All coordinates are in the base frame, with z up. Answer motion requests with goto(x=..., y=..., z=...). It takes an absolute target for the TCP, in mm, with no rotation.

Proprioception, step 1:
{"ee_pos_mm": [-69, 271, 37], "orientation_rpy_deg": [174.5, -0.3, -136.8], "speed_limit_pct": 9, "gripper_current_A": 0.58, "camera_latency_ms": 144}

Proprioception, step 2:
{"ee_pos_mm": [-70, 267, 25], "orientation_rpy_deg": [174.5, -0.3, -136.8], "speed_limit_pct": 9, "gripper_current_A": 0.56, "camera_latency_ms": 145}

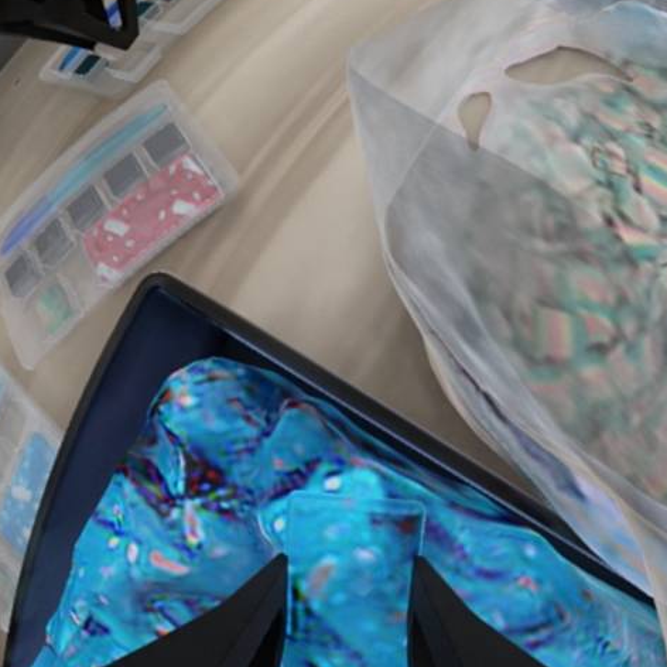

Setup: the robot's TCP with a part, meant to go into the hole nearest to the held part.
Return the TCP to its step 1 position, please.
goto(x=-69, y=271, z=37)
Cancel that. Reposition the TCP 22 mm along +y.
goto(x=-70, y=289, z=25)
